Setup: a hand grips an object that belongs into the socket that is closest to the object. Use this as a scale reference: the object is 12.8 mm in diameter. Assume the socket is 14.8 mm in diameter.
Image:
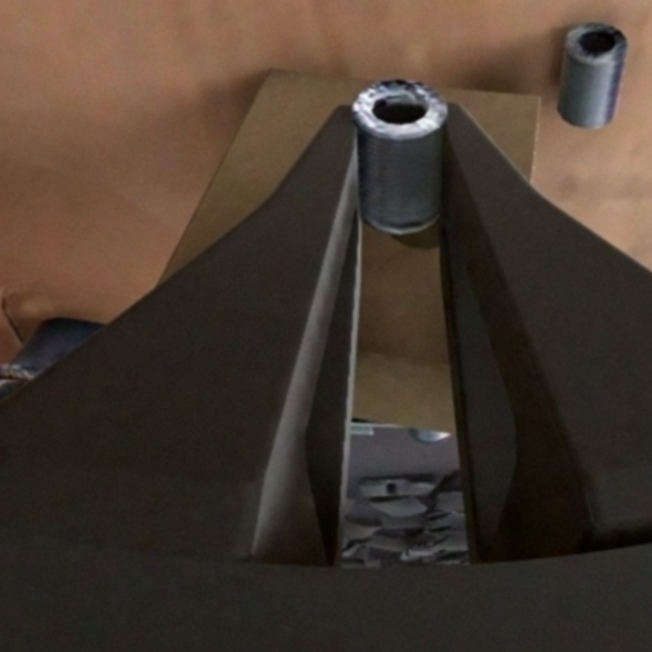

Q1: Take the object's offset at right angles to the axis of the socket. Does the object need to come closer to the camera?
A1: No.
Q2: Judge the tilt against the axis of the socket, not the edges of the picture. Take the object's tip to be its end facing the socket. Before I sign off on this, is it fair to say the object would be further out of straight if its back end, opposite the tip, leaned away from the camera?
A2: Yes
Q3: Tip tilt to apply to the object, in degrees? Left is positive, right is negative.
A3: -2°
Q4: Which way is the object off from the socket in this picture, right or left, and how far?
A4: Left, 4.0 mm
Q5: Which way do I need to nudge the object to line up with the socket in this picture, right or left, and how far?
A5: Right, 4.0 mm
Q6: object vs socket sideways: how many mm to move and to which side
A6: 4.0 mm, right
